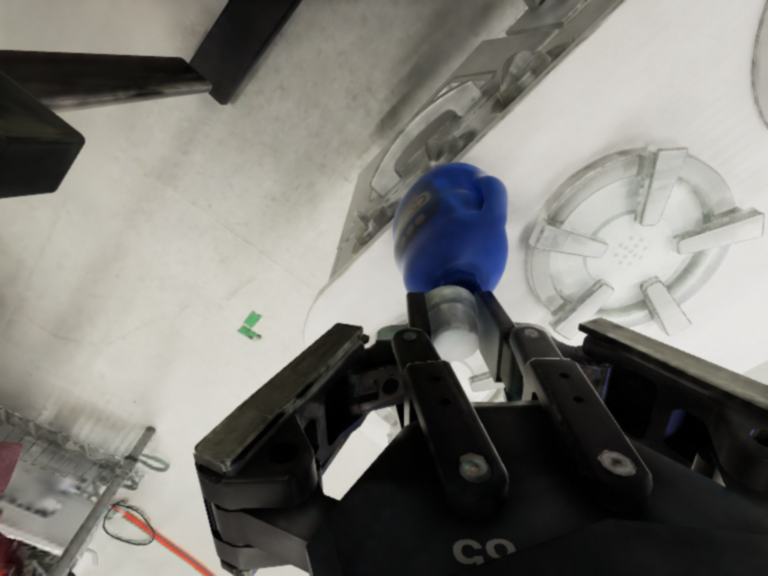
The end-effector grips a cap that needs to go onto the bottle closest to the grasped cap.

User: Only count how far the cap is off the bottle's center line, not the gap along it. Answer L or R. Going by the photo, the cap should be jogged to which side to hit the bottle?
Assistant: R

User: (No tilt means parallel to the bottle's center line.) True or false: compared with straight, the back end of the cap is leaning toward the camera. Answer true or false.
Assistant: false

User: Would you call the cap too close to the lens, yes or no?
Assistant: No
